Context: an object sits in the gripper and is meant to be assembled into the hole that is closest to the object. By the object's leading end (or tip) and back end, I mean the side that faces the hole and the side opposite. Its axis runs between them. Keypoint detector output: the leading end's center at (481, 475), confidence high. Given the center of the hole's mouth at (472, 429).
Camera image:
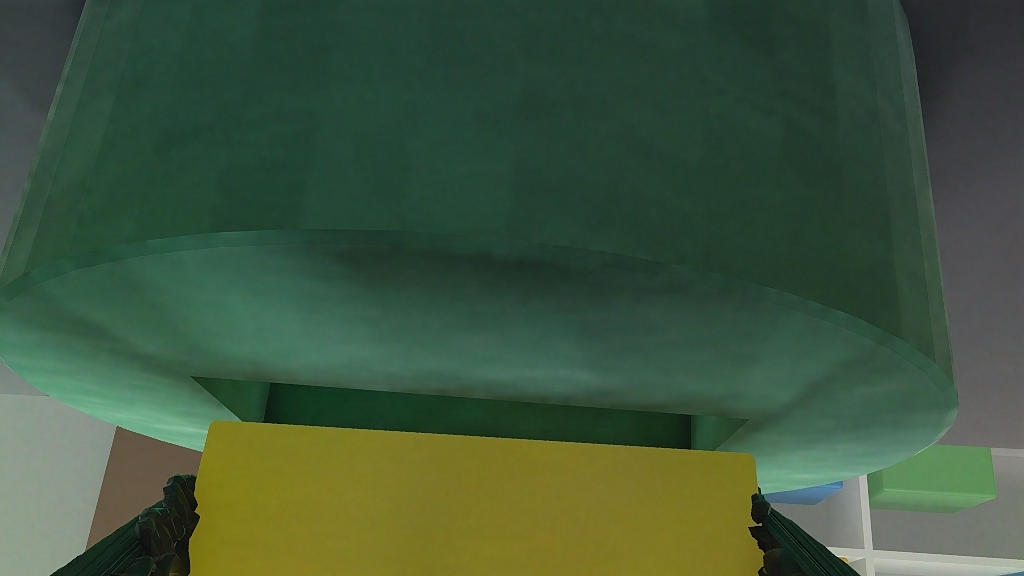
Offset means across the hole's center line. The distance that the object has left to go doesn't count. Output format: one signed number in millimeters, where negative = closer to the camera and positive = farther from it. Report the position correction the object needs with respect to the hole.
-0.8
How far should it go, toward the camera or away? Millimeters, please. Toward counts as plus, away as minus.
+0.8 mm
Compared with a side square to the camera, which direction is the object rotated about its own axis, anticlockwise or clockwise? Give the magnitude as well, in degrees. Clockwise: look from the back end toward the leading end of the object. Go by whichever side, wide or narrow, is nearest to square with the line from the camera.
0 degrees
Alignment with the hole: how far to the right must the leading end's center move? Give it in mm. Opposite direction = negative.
-1.6
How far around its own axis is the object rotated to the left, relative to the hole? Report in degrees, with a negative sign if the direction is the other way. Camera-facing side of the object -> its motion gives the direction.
-1
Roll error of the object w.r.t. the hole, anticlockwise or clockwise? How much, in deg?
clockwise, 1 degree
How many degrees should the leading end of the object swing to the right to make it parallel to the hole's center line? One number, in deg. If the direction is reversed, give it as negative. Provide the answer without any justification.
1
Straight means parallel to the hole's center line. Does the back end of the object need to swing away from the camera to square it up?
Yes
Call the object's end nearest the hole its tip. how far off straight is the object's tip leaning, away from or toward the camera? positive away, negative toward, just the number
+9°
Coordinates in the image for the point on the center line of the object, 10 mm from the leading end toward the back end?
(476, 560)
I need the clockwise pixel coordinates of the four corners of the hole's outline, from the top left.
(189, 376), (750, 419), (691, 470), (260, 437)
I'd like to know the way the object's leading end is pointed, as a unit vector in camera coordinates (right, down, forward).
[0.05, -0.86, 0.52]
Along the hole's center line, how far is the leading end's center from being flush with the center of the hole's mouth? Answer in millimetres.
5.4 mm
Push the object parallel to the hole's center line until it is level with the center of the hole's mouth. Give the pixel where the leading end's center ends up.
(485, 432)
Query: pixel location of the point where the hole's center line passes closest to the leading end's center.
(468, 473)
